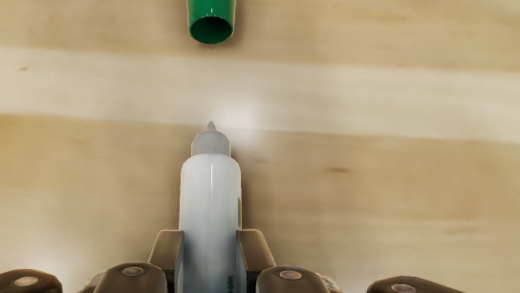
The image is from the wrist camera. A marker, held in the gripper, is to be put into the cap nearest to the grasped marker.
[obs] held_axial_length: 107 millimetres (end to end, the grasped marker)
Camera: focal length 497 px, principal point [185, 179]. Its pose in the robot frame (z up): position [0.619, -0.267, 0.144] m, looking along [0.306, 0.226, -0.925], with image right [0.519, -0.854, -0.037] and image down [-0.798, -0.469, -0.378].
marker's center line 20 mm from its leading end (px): [210, 180]
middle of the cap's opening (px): [211, 30]
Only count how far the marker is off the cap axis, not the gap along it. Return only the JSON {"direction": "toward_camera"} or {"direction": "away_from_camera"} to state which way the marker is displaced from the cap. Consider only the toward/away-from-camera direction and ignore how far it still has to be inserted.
{"direction": "away_from_camera"}
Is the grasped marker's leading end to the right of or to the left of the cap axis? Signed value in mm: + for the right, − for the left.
0
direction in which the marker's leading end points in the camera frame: [0.03, -0.91, 0.42]
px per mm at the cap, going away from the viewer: 2.0
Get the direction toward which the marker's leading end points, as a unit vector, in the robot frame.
[0.87, 0.50, -0.05]
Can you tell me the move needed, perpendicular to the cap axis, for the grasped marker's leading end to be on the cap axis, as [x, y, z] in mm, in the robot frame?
[-0.1, 0.2, 2.0]
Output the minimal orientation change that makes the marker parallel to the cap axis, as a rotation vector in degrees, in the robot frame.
[1, -3, 0]
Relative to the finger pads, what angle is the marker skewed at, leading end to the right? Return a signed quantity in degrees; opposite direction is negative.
0
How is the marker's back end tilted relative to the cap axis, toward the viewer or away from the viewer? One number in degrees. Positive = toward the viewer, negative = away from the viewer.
3
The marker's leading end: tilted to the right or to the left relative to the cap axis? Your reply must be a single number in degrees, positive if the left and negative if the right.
0
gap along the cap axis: 33 mm
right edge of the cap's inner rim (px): [231, 30]
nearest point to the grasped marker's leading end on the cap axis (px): [210, 118]
